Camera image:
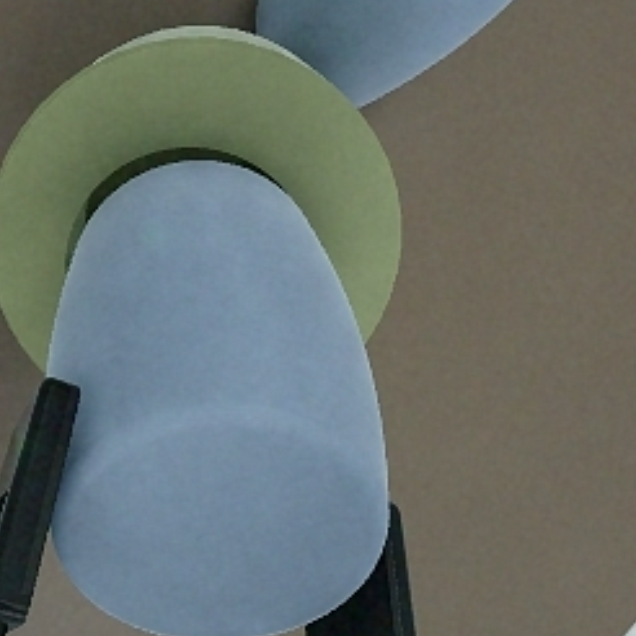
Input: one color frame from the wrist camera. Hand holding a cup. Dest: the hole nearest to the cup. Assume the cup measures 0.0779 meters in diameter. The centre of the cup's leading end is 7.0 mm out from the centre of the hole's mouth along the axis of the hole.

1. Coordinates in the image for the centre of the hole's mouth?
(185, 277)

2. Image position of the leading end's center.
(193, 292)

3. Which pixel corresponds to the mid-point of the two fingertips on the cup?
(211, 439)

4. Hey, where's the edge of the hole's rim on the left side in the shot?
(65, 272)

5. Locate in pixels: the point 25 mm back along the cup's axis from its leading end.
(196, 326)

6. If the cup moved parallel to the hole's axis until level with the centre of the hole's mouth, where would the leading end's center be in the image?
(193, 283)

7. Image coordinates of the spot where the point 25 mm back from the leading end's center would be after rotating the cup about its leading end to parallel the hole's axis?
(191, 331)

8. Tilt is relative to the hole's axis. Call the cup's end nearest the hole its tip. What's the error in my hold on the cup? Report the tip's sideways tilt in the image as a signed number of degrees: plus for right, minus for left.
-3°

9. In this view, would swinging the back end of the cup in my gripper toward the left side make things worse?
No

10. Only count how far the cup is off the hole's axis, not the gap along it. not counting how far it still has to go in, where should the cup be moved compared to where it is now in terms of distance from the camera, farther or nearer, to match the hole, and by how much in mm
nearer, 1.7 mm

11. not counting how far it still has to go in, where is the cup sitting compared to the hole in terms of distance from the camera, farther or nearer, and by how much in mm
farther, 1.7 mm

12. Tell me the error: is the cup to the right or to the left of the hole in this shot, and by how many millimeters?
To the right, 2.9 millimeters

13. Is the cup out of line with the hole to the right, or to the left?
right

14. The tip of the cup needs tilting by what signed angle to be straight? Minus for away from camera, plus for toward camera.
+3°

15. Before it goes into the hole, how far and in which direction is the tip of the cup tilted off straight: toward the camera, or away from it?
3° away from the camera
